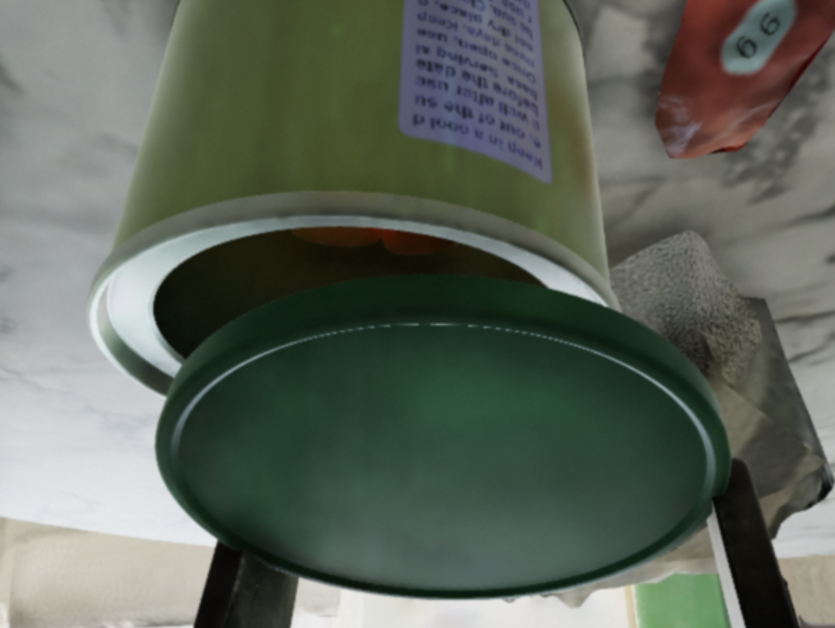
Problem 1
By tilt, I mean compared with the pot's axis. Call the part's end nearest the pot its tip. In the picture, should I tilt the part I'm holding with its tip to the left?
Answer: Yes
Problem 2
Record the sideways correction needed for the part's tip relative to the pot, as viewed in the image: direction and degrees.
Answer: Left, 2°
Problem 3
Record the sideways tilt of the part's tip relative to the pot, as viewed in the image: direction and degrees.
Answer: Right, 2°
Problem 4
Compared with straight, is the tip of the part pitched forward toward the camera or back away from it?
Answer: The tip is pitched back away from the camera.
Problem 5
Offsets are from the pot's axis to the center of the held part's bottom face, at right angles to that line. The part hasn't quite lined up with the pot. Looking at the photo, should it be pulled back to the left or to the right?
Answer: It should be pulled back to the left.
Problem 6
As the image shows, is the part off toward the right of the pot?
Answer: Yes
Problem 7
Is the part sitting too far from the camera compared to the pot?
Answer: Yes
